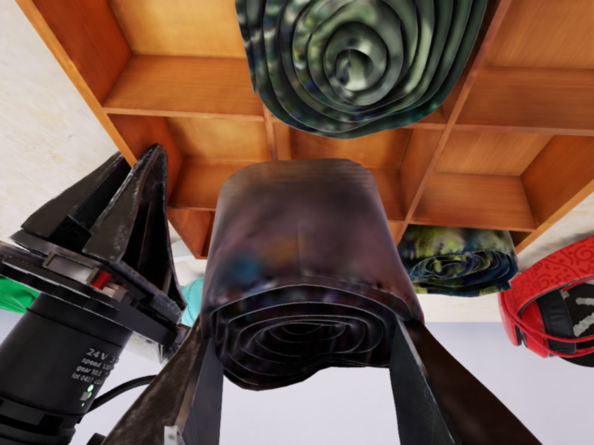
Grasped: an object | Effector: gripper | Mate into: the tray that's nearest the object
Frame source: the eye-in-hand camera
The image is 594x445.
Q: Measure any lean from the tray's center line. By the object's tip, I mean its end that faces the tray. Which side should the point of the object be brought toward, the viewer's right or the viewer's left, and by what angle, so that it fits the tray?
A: The viewer's right, 8.4°

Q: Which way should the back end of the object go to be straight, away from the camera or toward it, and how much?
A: Away from the camera, 12.2 degrees.

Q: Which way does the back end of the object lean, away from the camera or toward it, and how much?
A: Toward the camera, 12.2 degrees.

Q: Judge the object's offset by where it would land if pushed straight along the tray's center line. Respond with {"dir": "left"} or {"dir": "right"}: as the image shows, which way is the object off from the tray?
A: {"dir": "left"}

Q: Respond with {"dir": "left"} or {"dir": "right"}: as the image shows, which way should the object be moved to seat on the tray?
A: {"dir": "right"}
